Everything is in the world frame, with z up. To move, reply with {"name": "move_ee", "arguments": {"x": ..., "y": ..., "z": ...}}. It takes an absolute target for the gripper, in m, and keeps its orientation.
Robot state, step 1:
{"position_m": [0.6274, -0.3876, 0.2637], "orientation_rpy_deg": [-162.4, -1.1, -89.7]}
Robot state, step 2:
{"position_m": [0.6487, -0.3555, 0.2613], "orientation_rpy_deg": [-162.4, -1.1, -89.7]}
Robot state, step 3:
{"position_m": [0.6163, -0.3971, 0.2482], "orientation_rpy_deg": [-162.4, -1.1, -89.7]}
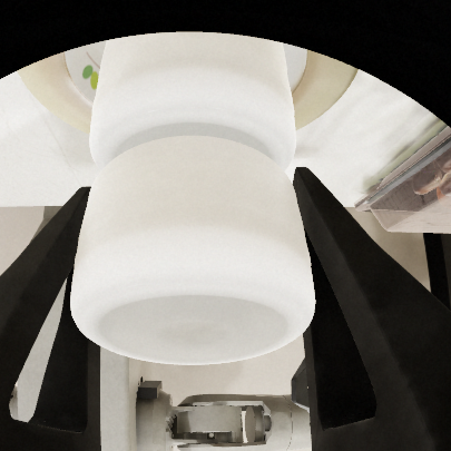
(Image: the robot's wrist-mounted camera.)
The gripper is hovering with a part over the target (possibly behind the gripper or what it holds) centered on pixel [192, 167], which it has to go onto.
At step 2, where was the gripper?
[0.6487, -0.3555, 0.2613]
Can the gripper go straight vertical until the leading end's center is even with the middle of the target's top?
{"name": "move_ee", "arguments": {"x": 0.6163, "y": -0.3971, "z": 0.2371}}
